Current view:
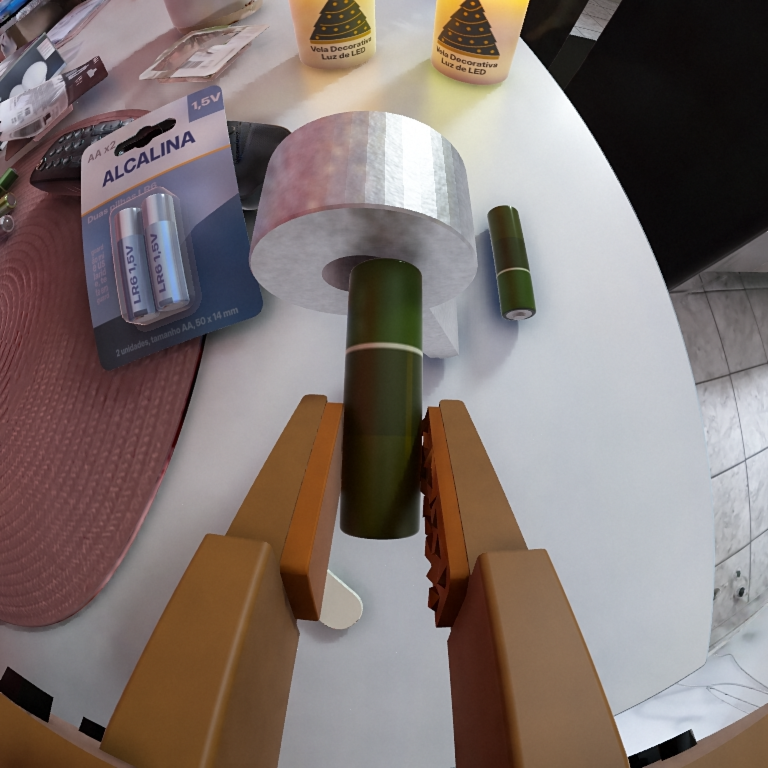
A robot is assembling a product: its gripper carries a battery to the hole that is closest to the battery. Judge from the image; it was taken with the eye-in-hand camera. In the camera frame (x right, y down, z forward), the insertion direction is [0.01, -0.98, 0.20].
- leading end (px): (386, 267)
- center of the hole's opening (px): (362, 275)
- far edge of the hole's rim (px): (363, 293)
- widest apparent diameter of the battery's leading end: 66 px
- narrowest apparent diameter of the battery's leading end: 31 px
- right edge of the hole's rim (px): (403, 276)
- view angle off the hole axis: 62.4°
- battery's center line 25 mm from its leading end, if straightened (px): (385, 392)
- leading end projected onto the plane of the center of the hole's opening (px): (386, 263)

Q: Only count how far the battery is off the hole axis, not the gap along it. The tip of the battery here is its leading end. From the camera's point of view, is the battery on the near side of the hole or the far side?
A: The near side.

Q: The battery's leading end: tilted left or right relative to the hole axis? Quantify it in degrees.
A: 0.8° right

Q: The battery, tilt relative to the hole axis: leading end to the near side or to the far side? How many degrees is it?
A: 0.9° to the near side
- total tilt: 1.2°
